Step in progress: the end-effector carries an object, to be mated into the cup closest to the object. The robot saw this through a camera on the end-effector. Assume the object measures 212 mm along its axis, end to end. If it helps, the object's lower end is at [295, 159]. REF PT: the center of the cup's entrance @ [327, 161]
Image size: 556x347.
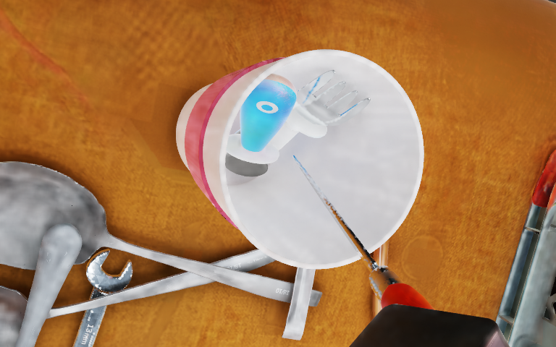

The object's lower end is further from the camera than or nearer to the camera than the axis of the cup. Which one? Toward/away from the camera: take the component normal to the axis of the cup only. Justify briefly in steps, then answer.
Leading end at [295, 159], cup at [327, 161]
Gap along the axis ≈ 7.7 mm
Pushed straight in, it lands at [289, 158]
Its miss has a component of 37.8 px nearer to the camera
Scale that way ≈ 2.33 px/mm
Offset = 37.8 / 2.33 = 16.2 mm
=> nearer
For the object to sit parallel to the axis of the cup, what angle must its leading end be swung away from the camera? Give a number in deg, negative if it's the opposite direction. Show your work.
Leading end at [295, 159]
50 mm back along its center line: [322, 197]
If it were straight, that would be at [350, 175]
The difference has a component of 19.7 px nearer to the camera
At about 2.96 px/mm, that's 19.7 / 2.96 = 6.7 mm
Its tail end leans asin(6.7 / 50) = 8° that way, so its leading end points further from the camera
=> -8
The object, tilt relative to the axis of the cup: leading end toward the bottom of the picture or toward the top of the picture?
up
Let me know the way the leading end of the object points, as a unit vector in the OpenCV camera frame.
[-0.14, -0.25, 0.96]
